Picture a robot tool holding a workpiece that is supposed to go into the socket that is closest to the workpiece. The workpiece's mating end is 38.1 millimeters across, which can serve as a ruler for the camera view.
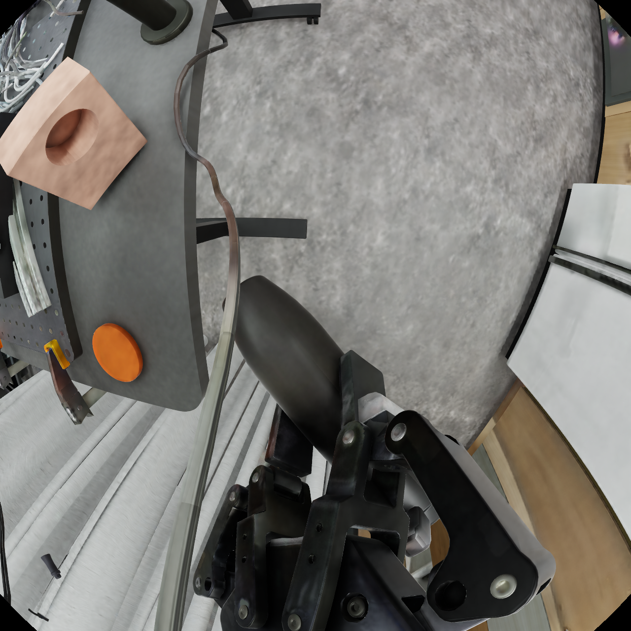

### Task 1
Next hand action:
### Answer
Swing the workpiece's rear end 12° toward the top of the picture and 12° away from the viewer, pivoting on its leading end. Move the workpiece 1.7 mm toward the bottom of the picture. Then guide it straight in.
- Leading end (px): (241, 290)
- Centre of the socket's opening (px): (72, 137)
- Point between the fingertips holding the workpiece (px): (325, 386)
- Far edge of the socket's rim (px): (87, 151)
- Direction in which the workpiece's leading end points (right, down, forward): [-0.62, -0.78, 0.06]
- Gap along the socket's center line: 153.0 mm
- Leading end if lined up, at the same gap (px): (239, 292)
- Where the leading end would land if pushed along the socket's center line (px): (75, 136)
